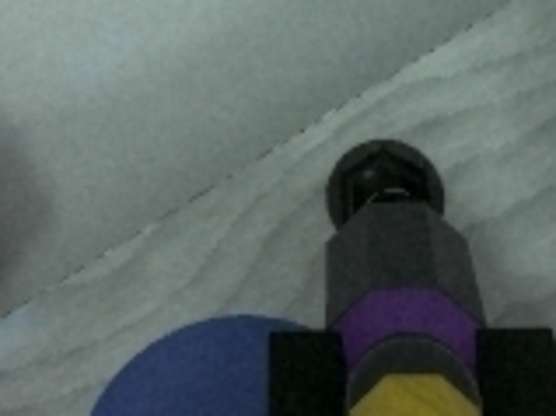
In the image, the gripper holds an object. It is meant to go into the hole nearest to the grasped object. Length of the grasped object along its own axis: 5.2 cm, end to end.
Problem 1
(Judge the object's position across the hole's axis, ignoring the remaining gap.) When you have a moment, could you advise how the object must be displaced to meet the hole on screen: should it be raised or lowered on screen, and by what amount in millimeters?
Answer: Raised, 2 mm
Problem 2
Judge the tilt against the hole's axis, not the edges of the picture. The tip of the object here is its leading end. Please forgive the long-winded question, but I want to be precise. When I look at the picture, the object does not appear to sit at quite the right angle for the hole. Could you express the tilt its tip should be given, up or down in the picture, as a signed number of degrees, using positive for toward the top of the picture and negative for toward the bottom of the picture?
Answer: -25°
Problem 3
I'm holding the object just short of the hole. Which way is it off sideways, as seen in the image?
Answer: Right.
